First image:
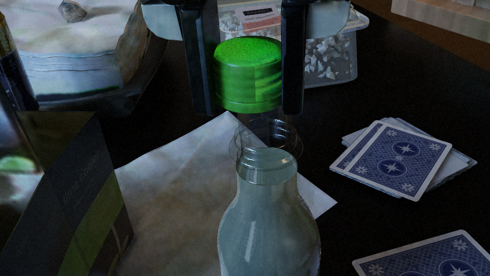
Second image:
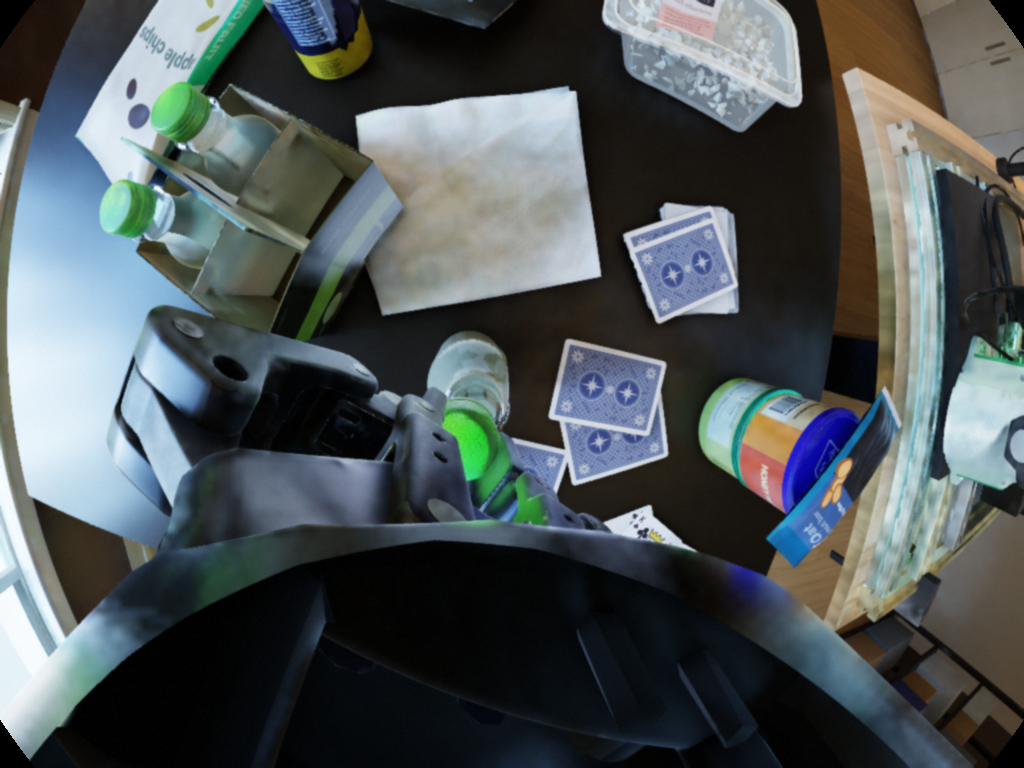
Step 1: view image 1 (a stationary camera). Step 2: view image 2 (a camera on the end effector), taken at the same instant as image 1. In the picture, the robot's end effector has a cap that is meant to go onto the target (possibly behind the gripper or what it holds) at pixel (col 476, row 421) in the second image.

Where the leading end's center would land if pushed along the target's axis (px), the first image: [252, 108]
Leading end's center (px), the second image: [460, 431]
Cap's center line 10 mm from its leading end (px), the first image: [250, 69]
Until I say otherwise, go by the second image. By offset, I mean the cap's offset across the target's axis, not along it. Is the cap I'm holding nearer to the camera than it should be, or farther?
It's farther than it should be.
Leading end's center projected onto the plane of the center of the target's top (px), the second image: [460, 427]
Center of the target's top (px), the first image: [264, 101]
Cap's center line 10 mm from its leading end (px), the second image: [461, 440]
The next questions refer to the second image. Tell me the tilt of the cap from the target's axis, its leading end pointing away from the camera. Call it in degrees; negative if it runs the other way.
0
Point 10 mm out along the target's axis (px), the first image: [263, 77]
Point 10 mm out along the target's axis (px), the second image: [477, 429]
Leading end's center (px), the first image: [251, 95]
